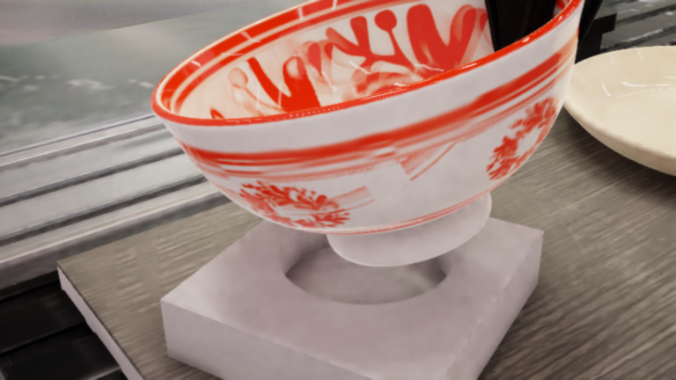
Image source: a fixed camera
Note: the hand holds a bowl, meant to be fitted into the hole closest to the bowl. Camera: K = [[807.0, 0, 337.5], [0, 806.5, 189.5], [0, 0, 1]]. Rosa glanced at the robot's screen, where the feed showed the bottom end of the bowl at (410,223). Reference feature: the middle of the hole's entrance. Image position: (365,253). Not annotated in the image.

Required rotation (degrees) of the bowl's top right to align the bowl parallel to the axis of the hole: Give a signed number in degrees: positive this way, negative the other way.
15

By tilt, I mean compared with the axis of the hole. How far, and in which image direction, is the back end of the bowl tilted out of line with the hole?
15° to the left

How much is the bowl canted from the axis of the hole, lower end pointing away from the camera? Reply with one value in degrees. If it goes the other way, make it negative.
-2

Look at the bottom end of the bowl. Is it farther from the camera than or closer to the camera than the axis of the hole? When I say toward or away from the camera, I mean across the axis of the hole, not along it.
Closer
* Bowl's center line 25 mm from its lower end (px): (390,147)
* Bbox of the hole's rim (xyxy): [277, 210, 453, 304]
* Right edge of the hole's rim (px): (453,254)
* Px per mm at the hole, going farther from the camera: 1.8
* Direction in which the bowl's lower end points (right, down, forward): [0.26, 0.87, 0.41]
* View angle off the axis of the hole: 58°
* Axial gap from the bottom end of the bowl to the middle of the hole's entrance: 11.3 mm
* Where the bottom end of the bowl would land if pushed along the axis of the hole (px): (408,255)
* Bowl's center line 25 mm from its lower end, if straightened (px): (412,146)
